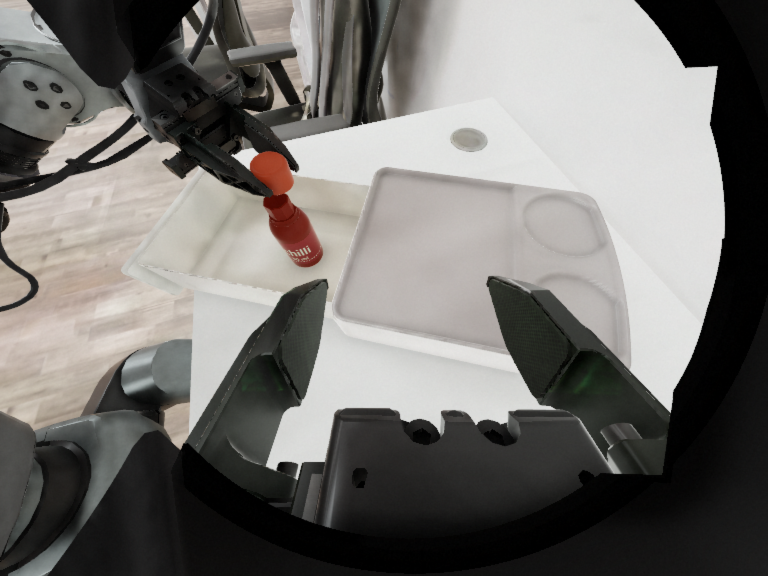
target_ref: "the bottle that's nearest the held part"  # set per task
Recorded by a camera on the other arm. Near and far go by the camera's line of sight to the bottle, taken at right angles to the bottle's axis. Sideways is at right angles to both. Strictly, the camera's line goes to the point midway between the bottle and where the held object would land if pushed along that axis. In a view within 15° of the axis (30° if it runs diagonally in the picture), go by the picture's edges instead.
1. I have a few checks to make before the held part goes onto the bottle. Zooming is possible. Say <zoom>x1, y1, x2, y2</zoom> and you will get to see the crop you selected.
<zoom>230, 140, 330, 240</zoom>
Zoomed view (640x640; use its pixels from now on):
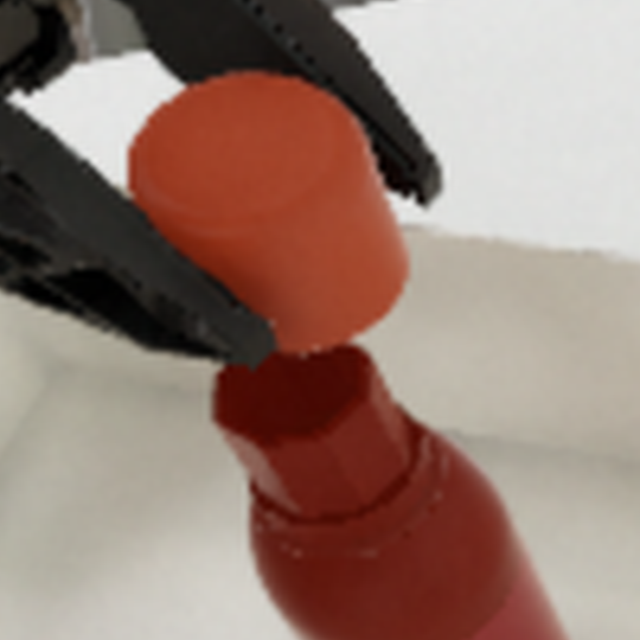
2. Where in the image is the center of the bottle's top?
[292, 386]
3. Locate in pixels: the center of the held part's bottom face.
[301, 272]
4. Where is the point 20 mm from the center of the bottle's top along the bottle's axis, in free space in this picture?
[226, 276]
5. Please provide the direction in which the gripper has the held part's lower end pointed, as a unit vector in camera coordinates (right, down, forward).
[-0.05, 0.37, 0.93]
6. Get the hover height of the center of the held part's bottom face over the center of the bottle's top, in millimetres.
16.8 mm
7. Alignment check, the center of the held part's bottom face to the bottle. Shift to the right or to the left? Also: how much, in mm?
left, 9.2 mm
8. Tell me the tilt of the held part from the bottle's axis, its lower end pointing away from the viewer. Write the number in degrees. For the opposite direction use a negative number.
4
